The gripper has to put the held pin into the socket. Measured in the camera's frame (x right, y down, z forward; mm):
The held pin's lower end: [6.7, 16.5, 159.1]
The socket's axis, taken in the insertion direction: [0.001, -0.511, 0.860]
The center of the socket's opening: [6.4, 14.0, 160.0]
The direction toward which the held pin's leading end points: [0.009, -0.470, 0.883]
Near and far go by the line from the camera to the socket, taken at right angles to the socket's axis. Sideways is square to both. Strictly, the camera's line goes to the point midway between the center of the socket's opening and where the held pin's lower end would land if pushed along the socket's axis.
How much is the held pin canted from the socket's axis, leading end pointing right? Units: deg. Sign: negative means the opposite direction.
0.3
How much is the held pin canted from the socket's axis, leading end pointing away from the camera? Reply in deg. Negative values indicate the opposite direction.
2.7
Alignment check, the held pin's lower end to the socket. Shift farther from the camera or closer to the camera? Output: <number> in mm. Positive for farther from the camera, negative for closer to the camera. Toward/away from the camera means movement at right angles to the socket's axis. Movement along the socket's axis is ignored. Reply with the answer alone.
-1.7
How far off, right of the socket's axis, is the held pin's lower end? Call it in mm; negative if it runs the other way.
0.2
